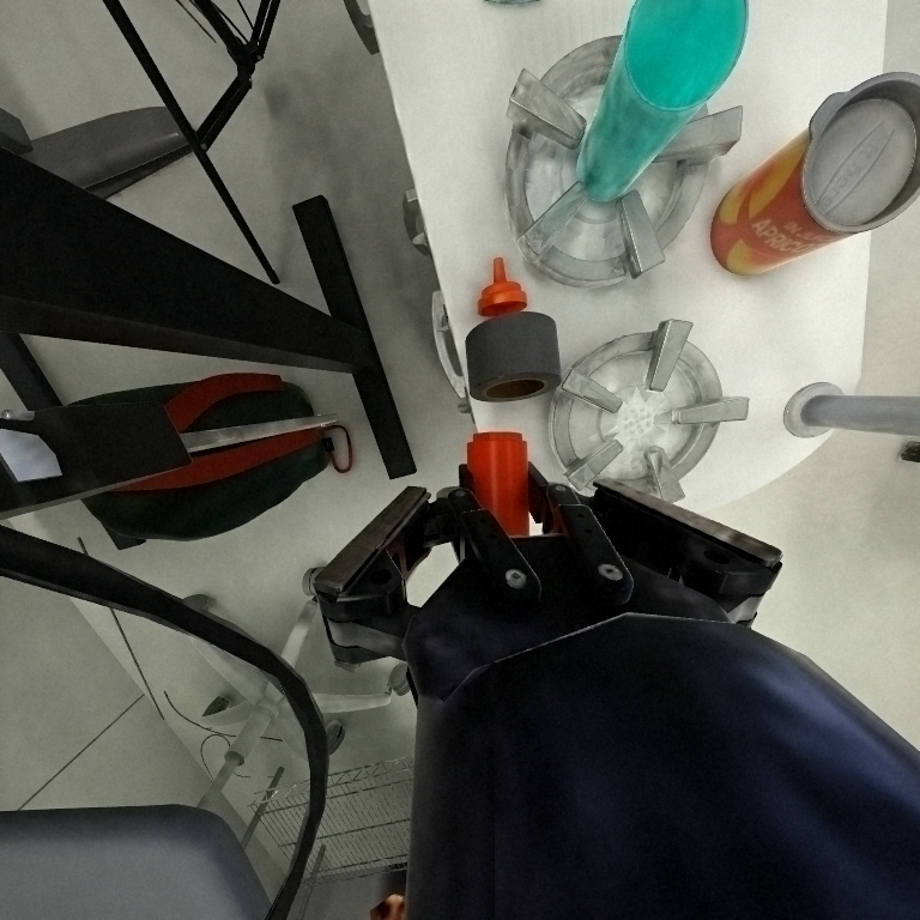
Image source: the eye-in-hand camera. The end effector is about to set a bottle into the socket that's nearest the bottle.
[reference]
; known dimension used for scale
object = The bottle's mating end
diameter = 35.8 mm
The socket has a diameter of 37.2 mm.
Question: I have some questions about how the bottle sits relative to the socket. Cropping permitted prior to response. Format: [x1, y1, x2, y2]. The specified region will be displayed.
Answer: [370, 340, 590, 560]
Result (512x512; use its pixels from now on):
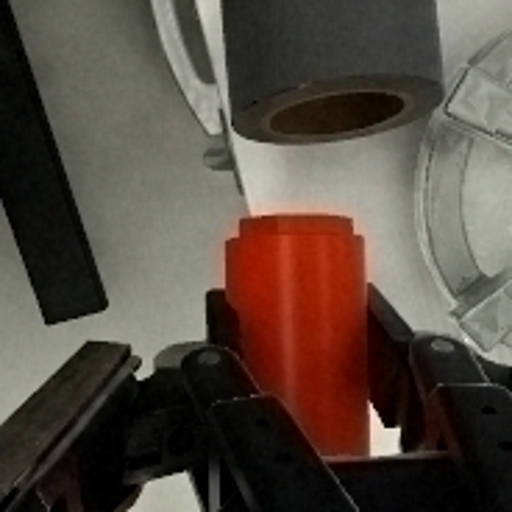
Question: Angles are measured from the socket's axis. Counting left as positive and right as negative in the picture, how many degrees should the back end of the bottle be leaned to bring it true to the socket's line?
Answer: -5°
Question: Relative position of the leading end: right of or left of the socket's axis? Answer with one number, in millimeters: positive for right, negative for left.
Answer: -13.4
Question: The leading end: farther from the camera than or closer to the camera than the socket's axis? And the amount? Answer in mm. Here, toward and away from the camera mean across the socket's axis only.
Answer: Unclear from this view: probably between 21.0 mm closer and 9.0 mm closer. I'd look again from closer, or from another side.
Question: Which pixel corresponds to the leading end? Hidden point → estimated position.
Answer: [293, 220]
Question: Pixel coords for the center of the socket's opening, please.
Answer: [335, 116]
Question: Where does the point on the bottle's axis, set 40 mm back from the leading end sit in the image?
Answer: [294, 378]
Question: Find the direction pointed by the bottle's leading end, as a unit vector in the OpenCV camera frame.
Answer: [0.00, -1.00, 0.02]
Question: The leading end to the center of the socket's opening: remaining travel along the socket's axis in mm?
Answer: 29.5 mm
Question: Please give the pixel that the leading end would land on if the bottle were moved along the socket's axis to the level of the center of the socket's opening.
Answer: [283, 106]
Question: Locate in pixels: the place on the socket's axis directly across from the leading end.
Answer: [345, 222]
